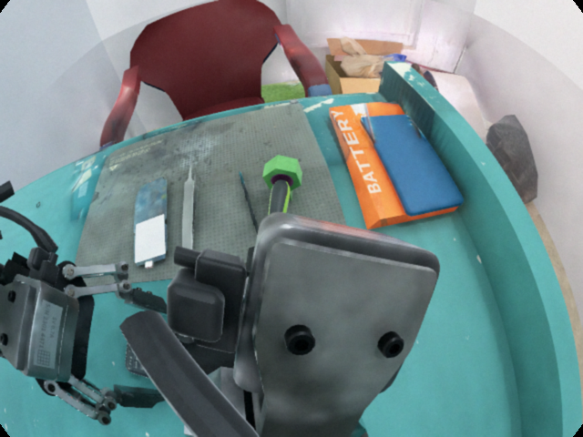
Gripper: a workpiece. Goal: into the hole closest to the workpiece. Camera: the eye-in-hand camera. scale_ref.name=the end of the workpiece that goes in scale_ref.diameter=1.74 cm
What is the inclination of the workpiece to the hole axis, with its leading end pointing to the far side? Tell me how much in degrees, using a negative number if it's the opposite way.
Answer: -1

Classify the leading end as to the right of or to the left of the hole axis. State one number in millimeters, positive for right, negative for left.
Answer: 0.1
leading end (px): [281, 182]
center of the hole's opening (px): [282, 181]
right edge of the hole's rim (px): [292, 182]
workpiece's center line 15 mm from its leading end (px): [280, 195]
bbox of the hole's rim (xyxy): [271, 174, 292, 187]
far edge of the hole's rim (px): [281, 187]
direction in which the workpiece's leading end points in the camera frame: [0.09, -0.86, 0.50]
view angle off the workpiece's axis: 52°
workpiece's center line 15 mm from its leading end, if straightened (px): [280, 195]
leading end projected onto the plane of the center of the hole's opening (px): [282, 181]
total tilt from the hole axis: 1°
